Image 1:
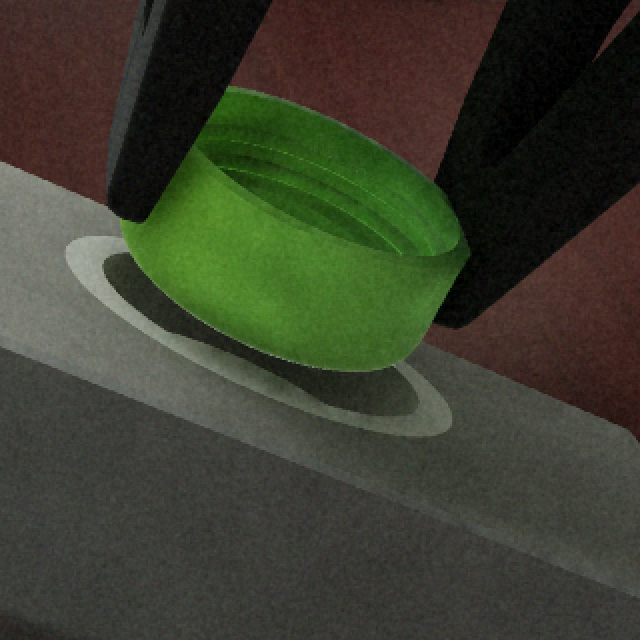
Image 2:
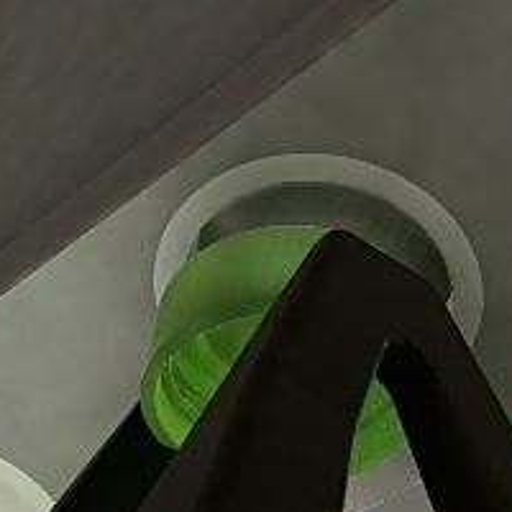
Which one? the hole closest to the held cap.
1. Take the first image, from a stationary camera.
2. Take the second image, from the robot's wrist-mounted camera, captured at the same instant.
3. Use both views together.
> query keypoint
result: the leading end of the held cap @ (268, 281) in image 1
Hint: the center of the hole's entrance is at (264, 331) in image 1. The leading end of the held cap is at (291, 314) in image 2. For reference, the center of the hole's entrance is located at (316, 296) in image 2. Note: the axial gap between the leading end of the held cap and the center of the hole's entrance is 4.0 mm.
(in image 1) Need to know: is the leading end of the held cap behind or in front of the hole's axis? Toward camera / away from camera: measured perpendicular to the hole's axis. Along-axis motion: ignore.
Behind
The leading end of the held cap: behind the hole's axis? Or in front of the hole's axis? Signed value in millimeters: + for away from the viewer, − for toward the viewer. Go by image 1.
1.3
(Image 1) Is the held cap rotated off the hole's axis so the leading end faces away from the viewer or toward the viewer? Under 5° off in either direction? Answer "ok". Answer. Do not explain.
Away
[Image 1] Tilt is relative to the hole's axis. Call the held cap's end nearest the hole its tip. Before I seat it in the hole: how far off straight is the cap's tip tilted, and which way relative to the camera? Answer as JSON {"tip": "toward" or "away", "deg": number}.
{"tip": "away", "deg": 12}
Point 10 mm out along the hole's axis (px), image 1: (311, 236)
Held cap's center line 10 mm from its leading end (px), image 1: (313, 193)
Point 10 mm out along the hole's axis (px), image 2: (301, 350)
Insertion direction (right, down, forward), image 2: [0.12, -0.51, 0.85]
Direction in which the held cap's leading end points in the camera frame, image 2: [-0.02, -0.65, 0.76]
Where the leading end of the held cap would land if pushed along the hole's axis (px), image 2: (297, 294)
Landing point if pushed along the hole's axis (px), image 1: (249, 320)
